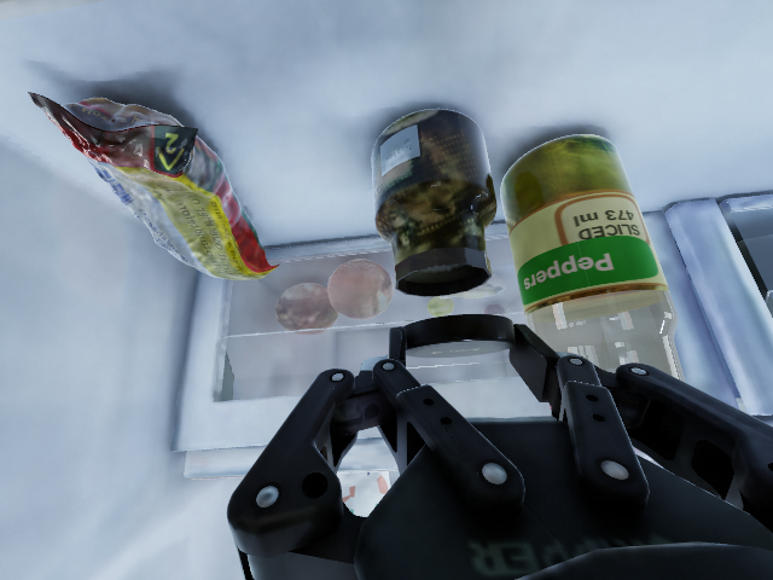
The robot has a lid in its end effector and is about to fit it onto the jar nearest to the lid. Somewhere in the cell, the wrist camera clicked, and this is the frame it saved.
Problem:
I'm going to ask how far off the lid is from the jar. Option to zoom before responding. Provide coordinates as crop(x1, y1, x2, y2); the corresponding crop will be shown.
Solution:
crop(350, 180, 570, 400)
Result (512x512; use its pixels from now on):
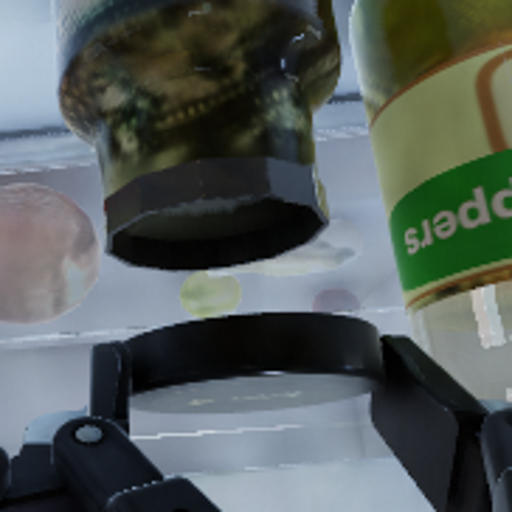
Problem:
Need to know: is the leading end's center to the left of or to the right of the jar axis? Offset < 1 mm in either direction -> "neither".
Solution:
right
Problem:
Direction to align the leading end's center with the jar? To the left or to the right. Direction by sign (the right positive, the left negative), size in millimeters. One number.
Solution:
-3.1
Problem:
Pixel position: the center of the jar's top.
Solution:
(214, 238)
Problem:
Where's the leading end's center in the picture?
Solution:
(241, 344)
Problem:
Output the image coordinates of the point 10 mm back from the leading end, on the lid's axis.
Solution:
(246, 388)
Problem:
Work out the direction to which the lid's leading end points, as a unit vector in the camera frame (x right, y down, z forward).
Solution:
[-0.04, -0.94, 0.33]
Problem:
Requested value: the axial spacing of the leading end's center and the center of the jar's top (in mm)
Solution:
24.8 mm
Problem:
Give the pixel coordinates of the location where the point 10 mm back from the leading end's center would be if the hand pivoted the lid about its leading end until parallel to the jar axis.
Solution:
(246, 388)
